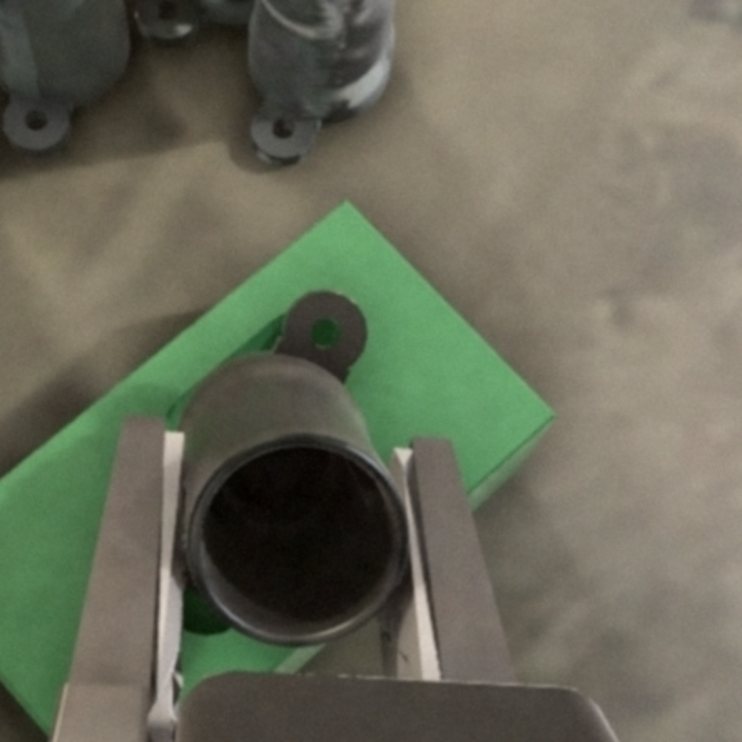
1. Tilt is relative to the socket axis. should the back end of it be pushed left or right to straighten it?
left
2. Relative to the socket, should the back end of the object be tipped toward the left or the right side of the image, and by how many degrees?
Toward the left side, 4.0 degrees
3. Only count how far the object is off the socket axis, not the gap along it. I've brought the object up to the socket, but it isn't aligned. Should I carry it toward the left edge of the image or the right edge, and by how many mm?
The left edge, 1.6 mm
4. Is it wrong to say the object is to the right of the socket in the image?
No
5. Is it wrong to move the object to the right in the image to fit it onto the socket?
Yes
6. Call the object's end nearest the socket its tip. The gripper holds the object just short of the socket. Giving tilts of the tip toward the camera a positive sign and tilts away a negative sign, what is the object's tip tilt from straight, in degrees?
-28.8°
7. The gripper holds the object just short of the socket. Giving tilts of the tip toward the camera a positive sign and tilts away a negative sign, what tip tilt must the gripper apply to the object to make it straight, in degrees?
+28.8°
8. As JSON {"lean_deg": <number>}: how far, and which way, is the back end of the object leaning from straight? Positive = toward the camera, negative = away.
{"lean_deg": 28.8}
